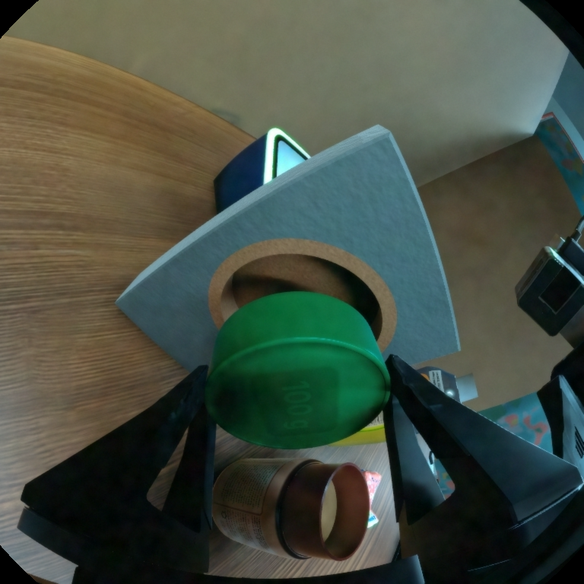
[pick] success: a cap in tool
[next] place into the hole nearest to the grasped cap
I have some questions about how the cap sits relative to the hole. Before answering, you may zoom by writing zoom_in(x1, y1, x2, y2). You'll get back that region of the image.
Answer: zoom_in(170, 150, 430, 410)
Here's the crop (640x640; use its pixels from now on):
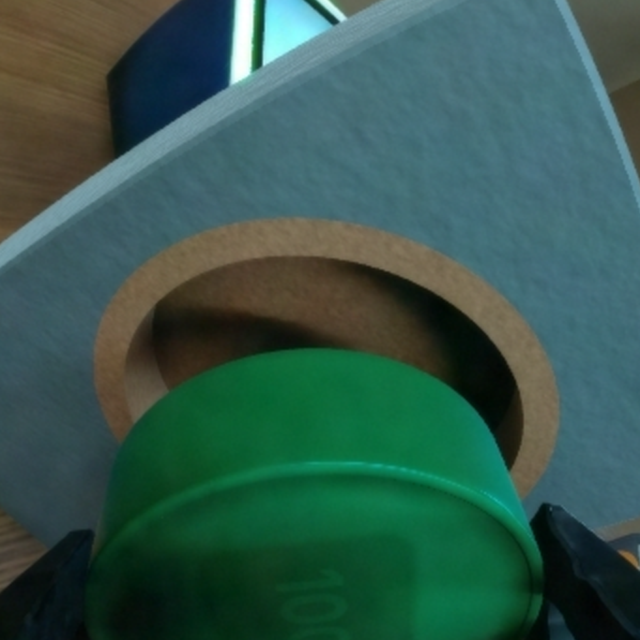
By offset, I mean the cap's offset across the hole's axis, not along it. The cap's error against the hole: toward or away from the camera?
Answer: Away
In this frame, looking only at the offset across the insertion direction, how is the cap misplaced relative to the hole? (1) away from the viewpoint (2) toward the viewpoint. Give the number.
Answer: 1
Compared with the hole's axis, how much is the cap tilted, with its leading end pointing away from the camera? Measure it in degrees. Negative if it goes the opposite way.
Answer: +12
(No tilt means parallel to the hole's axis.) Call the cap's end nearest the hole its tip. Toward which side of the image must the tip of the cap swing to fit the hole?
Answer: Right
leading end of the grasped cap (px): [307, 521]
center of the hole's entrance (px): [316, 430]
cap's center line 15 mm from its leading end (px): [313, 590]
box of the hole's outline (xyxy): [123, 255, 522, 543]
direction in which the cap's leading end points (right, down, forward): [-0.05, -0.50, 0.86]
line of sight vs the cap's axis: 45°
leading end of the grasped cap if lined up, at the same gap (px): [304, 484]
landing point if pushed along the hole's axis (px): [319, 468]
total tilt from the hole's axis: 16°
